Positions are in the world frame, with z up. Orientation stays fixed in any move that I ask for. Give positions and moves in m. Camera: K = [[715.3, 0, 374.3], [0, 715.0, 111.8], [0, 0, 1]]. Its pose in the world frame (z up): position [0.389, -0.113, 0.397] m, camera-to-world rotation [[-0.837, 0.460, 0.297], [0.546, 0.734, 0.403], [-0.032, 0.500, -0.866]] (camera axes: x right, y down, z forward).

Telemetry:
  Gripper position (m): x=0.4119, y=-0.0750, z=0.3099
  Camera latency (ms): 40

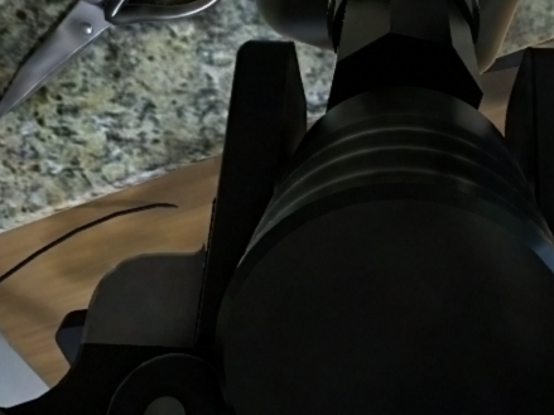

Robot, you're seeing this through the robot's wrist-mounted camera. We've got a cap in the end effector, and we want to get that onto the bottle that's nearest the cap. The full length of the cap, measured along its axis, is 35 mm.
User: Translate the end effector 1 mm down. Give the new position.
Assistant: x=0.4119, y=-0.0750, z=0.3089
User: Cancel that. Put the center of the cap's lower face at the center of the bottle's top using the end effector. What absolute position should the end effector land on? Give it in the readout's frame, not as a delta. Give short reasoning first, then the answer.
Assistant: Now at x=0.4119, y=-0.0750, z=0.3099
Move by x=0.0001, y=0.0002, z=-0.0261
x: 0.4119 + 0.0001 = 0.4120
y: -0.0750 + 0.0002 = -0.0748
z: 0.3099 - 0.0261 = 0.2838
So: x=0.4120, y=-0.0748, z=0.2838
